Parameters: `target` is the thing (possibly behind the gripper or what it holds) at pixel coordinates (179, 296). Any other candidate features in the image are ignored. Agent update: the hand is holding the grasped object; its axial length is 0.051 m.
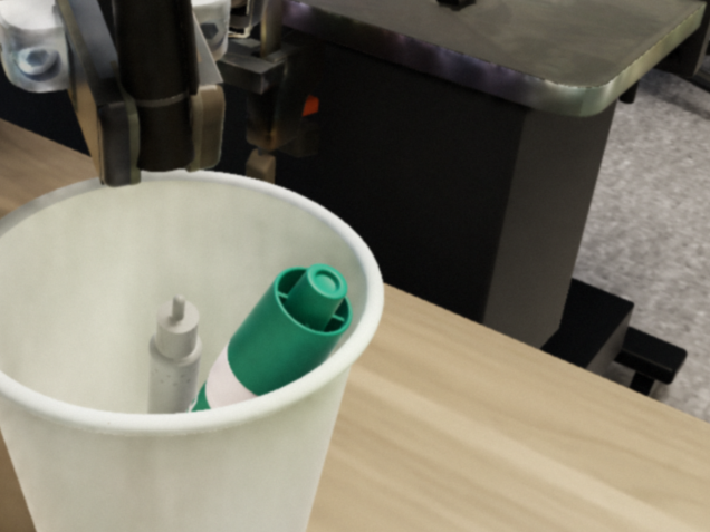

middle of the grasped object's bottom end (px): (163,157)
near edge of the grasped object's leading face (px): (163,172)
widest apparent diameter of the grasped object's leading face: 65 px
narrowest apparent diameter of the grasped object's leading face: 29 px
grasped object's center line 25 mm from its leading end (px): (149,30)
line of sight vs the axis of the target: 53°
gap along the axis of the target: 32 mm
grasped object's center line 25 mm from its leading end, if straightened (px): (160,31)
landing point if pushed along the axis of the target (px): (166,294)
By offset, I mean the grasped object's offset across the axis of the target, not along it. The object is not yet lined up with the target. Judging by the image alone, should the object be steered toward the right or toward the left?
Toward the right
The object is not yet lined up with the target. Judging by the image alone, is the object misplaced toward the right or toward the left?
Toward the left
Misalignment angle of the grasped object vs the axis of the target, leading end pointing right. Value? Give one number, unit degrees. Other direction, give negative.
5
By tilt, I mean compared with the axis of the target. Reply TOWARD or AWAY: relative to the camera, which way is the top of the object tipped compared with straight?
AWAY
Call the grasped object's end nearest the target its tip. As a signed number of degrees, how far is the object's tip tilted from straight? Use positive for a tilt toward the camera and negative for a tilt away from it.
+2°
